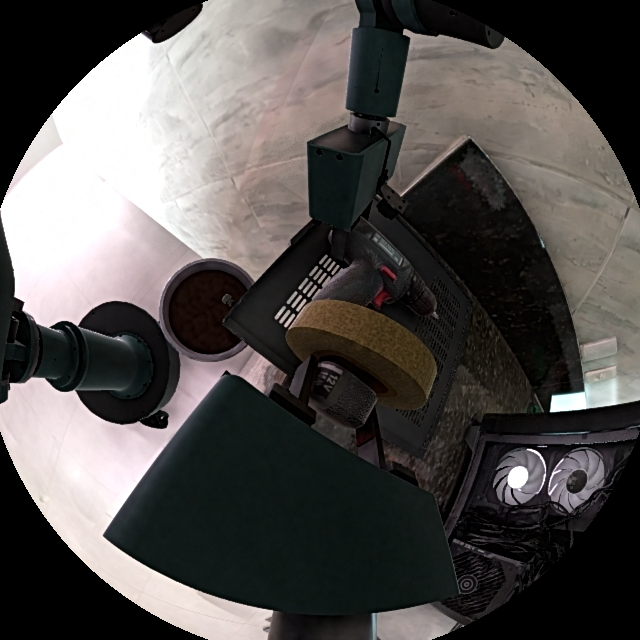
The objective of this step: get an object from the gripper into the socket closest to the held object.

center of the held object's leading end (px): [344, 380]
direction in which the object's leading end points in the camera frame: [0.53, -0.73, 0.43]
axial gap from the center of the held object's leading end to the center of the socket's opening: 5.1 mm
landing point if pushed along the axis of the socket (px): [347, 375]

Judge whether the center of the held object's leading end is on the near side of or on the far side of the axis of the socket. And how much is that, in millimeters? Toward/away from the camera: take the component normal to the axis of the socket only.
Can't tell exactly from this view: somewhere between 1.0 mm to the near side and 11.0 mm to the far side. I'd look again from closer, or from another side.

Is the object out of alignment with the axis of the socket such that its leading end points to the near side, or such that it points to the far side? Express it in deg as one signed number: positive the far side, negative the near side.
+2
